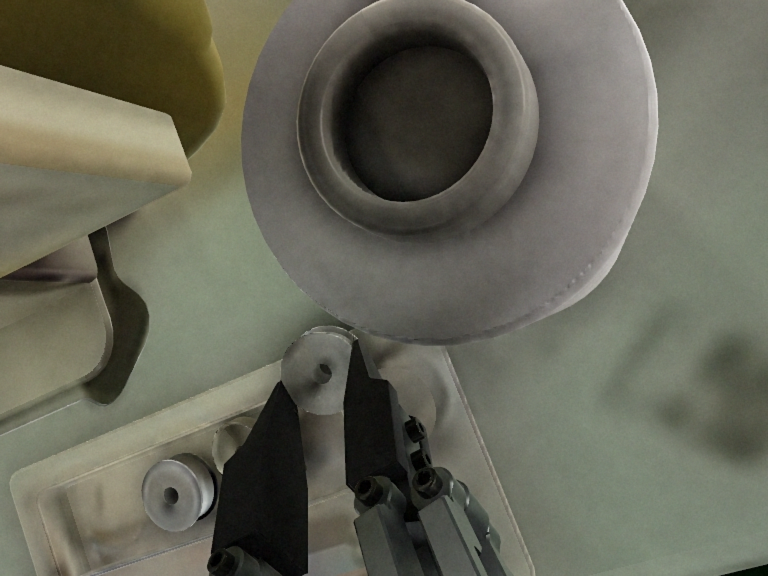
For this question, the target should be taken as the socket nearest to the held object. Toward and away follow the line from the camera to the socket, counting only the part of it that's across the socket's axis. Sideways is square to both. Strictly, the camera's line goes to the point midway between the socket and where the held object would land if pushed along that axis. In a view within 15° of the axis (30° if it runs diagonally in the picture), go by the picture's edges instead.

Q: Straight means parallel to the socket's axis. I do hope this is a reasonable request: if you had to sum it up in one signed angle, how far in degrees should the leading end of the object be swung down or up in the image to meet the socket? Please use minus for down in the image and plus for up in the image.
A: -11°
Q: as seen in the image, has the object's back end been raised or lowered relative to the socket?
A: it's been lowered.
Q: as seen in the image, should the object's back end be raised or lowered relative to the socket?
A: it should be raised.
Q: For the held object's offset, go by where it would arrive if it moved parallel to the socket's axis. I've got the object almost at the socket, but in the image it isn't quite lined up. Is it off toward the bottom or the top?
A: top
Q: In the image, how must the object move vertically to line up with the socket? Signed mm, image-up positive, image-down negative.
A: -21.6 mm
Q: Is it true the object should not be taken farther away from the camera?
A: Yes
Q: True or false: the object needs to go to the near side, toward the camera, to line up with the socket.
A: True
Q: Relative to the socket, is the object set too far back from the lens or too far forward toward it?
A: Too far back from the lens, 11.4 mm.
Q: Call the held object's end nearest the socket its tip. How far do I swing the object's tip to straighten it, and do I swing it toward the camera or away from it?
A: 5°, toward the camera
